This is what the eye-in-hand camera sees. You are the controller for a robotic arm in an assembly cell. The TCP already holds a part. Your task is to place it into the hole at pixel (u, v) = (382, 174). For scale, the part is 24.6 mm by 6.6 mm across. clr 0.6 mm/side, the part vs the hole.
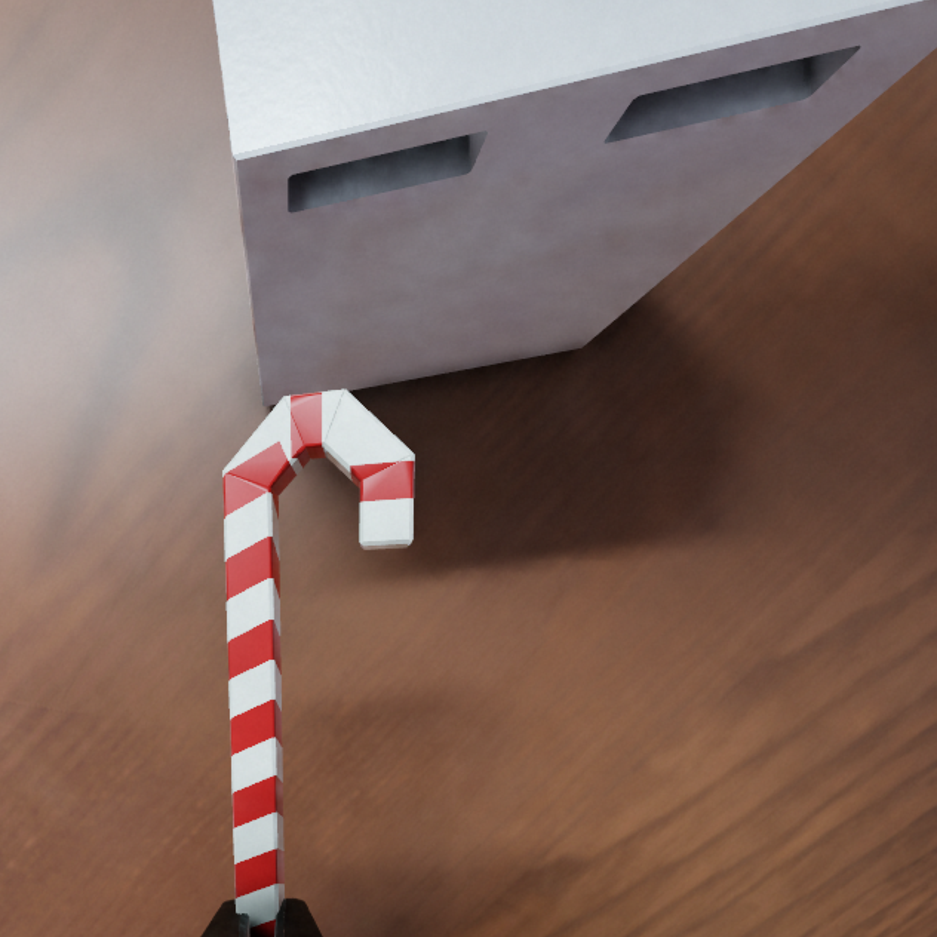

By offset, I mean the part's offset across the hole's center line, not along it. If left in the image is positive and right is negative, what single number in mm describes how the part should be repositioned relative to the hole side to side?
-11.3 mm
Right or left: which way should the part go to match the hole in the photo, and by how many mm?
Right, 11.3 mm
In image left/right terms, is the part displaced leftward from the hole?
Yes
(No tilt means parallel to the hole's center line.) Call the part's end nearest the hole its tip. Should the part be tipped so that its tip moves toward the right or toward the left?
Its tip should move toward the left.
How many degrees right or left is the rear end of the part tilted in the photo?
6° left.
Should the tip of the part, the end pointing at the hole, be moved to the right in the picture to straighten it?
No
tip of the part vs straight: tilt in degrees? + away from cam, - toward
+2°
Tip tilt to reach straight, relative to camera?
2° toward the camera.
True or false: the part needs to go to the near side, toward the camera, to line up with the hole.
False
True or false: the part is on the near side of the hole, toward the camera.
True
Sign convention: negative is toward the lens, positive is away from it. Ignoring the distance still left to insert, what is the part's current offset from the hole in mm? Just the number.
-12.2
